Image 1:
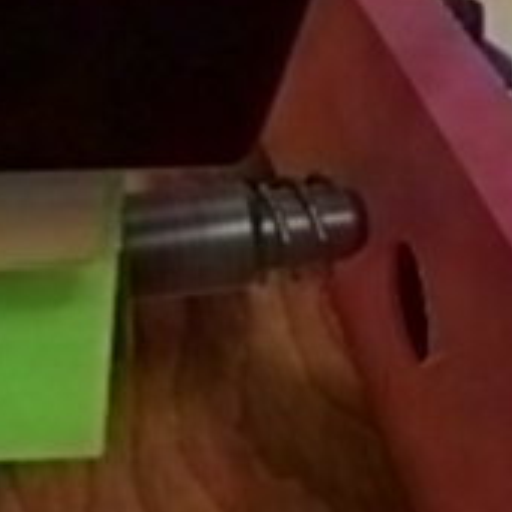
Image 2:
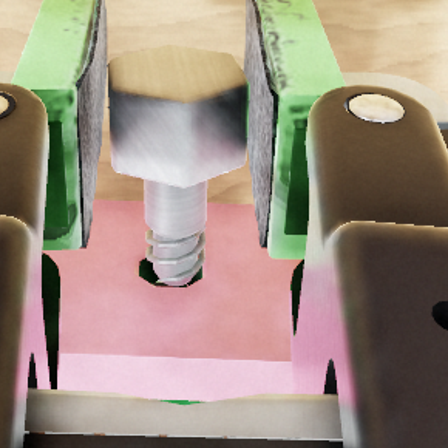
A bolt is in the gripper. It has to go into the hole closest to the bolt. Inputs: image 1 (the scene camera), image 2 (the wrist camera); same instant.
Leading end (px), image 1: (362, 219)
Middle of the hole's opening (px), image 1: (407, 301)
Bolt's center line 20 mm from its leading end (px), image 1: (147, 245)
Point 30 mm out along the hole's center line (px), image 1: (98, 352)
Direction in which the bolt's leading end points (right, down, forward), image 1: [0.99, -0.12, 0.05]
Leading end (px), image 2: (175, 277)
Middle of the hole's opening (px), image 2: (170, 265)
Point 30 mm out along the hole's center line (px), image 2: (174, 109)
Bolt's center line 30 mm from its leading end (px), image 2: (176, 111)
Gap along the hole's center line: 4.3 mm
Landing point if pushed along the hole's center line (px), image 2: (174, 299)
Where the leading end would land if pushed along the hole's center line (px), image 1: (406, 212)
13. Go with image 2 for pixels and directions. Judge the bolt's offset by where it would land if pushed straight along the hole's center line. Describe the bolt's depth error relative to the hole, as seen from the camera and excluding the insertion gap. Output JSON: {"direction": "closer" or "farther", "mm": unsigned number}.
{"direction": "closer", "mm": 9.9}
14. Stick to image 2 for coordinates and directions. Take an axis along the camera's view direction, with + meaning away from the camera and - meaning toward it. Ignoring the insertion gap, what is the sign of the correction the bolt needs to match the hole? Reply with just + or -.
+
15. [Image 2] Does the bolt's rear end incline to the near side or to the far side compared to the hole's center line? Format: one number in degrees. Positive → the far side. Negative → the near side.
-3
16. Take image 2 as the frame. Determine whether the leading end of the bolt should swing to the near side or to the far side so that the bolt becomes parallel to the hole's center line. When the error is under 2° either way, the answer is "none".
Near side
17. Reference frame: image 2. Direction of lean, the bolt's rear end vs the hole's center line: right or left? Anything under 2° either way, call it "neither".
neither
